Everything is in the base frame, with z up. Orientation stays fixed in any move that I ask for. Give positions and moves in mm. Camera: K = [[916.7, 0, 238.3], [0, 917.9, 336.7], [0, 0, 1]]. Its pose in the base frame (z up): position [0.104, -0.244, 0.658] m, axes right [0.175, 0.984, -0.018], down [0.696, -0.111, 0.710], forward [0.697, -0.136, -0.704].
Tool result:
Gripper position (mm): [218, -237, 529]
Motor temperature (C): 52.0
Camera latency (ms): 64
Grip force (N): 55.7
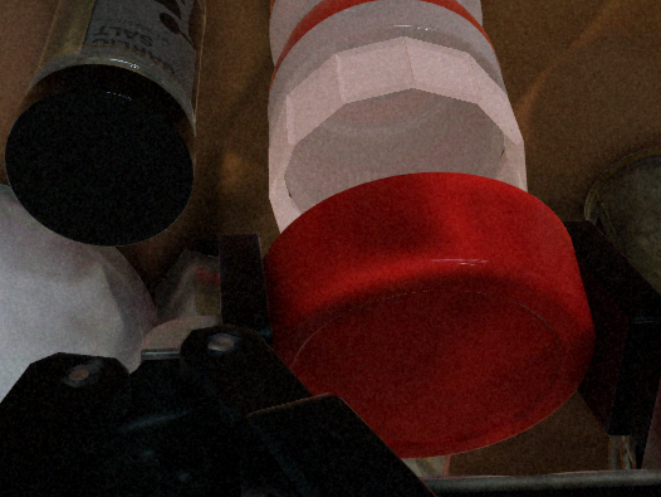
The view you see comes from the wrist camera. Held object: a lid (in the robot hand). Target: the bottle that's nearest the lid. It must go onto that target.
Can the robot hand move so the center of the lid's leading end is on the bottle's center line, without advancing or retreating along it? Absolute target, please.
[214, -237, 529]
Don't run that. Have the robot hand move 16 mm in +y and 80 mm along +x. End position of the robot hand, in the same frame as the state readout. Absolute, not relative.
[298, -221, 529]
